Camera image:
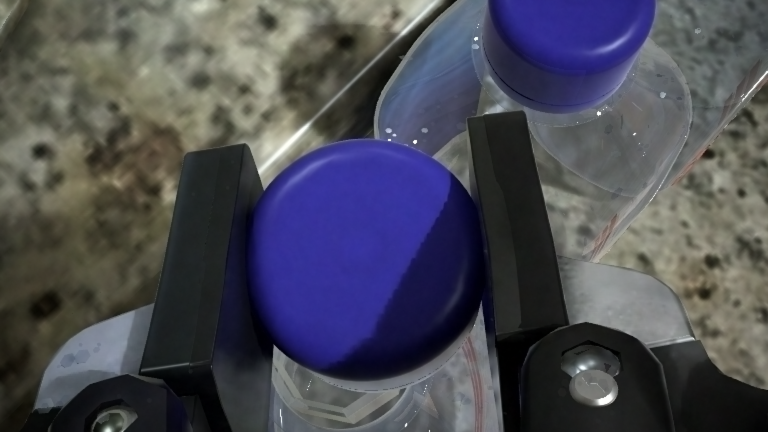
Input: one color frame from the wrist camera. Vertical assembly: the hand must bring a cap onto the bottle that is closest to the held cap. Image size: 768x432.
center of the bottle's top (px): (333,340)
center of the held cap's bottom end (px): (374,283)
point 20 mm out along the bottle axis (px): (321,319)
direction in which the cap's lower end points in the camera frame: [0.06, 0.27, 0.96]
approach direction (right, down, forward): [0.03, 0.28, 0.96]
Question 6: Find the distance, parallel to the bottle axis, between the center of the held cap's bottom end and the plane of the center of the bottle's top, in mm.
Hard to tell from nearly end-on: probably 17 to 32 mm. A look from the side would settle it.
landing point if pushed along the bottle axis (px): (379,310)
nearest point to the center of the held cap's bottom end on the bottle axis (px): (320,318)
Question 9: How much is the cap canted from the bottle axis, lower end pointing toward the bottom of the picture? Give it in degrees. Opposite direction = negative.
-1
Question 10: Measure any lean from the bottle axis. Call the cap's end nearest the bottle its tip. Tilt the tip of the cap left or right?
Left
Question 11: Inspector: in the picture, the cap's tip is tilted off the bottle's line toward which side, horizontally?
Right
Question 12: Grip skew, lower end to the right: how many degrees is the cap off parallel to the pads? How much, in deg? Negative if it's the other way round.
-1
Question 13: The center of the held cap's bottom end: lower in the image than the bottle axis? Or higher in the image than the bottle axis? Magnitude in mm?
higher, 4.7 mm
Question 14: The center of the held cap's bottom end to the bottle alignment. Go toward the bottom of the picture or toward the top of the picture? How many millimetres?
down, 4.7 mm
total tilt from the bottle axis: 2°
